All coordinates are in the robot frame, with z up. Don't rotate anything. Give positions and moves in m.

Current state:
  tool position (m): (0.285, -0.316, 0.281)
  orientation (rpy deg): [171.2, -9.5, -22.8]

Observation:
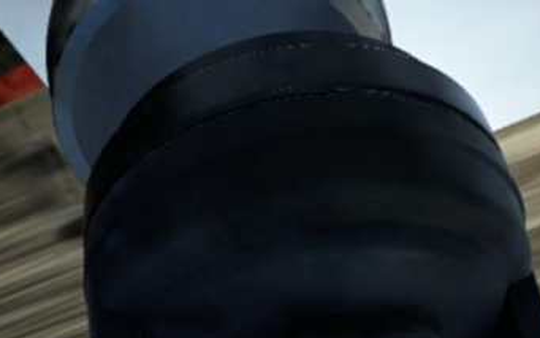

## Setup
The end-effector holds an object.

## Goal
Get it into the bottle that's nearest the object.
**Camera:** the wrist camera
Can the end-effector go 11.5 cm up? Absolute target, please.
(0.285, -0.316, 0.396)
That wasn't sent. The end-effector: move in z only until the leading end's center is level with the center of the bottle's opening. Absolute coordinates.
(0.285, -0.316, 0.254)
